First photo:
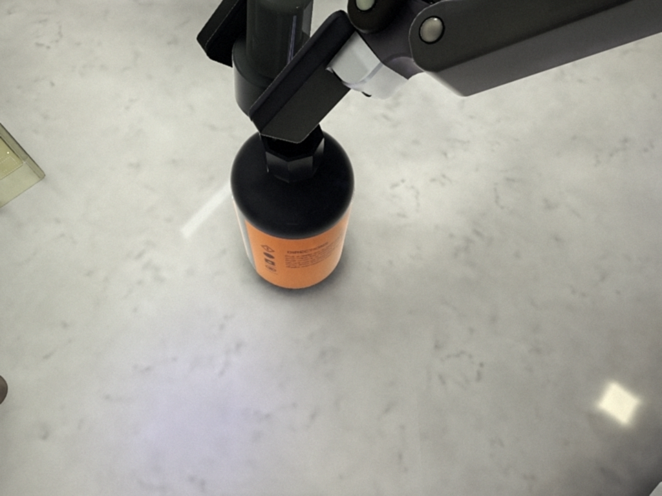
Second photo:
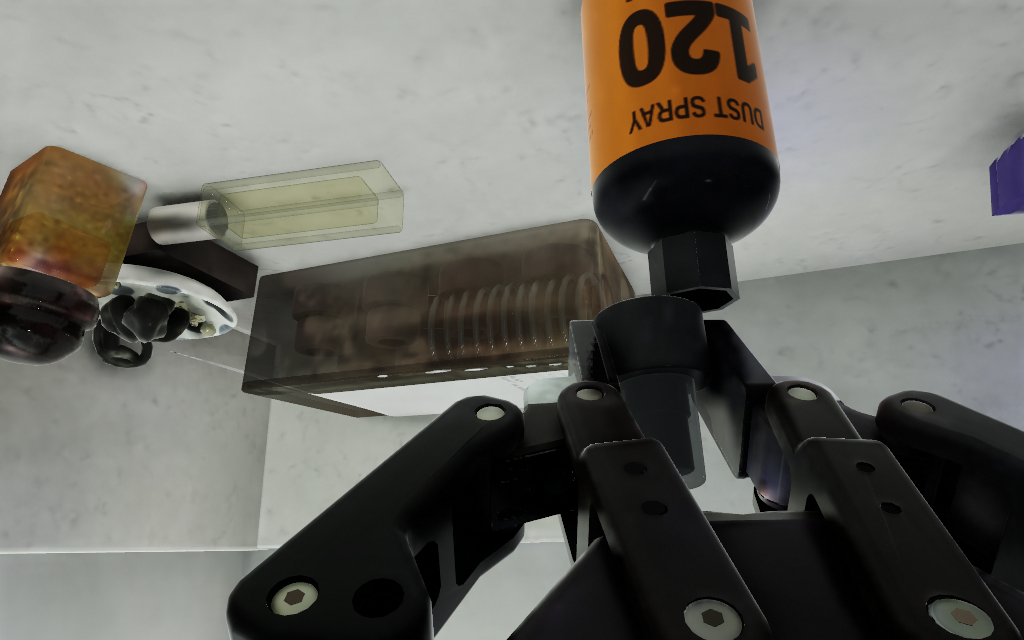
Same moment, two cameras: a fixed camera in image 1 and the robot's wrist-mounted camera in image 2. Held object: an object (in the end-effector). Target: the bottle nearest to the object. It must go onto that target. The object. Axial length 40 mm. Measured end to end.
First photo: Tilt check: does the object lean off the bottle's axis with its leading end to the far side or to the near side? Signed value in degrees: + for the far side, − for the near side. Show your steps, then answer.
If it were straight, the object would be seen about 38° from end-on
It's seen about 40° from end-on
Its back end leans 40 - 38 = 2° to the far side, so its leading end points to the near side
Final answer: -2
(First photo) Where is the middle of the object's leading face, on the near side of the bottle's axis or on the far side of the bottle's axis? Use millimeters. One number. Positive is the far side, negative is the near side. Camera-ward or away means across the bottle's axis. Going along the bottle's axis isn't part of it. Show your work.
The first photo: leading end at [275, 94], bottle at [291, 133]
The second photo: leading end at [646, 318], bottle at [695, 301]
Let g be the gap along the axis, d the offset away from the first photo's camera, and s the offset to the right in the first photo
s ≈ -4.5 mm
In the first photo it looks 12.3 mm out along the axis: 0.55 g + 0.83 d + 0.02 s = 12.3
In the second photo it looks 2.6 mm out along the axis: 0.94 g - 0.23 d - 0.24 s = 2.6
Solving: g = 4.5 mm, d = 11.9 mm
Final answer: 11.9
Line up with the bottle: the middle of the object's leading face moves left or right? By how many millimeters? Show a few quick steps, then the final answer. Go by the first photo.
Leading end at [275, 94], bottle at [291, 133]
Gap along the axis ≈ 4.5 mm
Pushed straight on, it lands at [275, 103]
Its miss has a component of 13.9 px left
Scale that way ≈ 3.1 px/mm
Offset = 13.9 / 3.1 = 4.5 mm
Final answer: right, 4.5 mm
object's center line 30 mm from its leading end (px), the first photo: [279, 19]
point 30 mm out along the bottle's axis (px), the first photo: [288, 69]
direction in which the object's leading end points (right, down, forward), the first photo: [-0.14, 0.39, 0.91]
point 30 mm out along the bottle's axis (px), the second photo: [708, 423]
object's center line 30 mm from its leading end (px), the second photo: [661, 440]
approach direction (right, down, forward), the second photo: [-0.02, -0.95, 0.32]
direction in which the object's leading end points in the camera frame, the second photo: [-0.03, -0.91, 0.41]
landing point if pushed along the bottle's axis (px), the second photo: [644, 300]
